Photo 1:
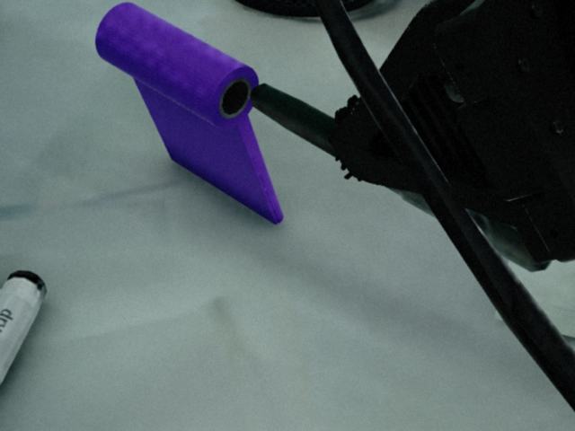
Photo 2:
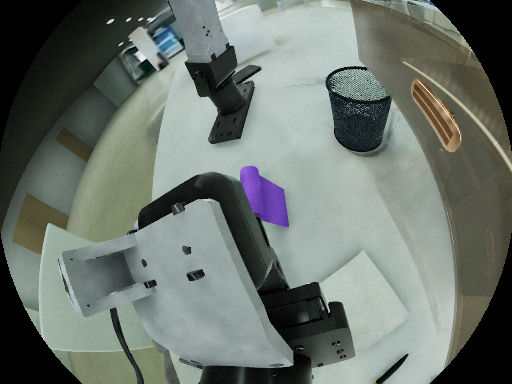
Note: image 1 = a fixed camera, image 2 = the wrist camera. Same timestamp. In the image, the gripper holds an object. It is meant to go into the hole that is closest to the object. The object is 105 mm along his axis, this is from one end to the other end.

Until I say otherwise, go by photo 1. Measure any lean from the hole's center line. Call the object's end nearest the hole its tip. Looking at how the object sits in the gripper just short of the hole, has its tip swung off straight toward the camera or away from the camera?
Its tip has swung 14° toward the camera.
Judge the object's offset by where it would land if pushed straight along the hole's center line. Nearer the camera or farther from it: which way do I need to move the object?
Nearer the camera.
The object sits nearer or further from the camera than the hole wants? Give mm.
Further, 3.1 mm.
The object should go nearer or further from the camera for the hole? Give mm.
Nearer, 3.1 mm.
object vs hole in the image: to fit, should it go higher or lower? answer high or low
low
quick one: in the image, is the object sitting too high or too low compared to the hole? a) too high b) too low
a
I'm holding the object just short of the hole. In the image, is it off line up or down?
up
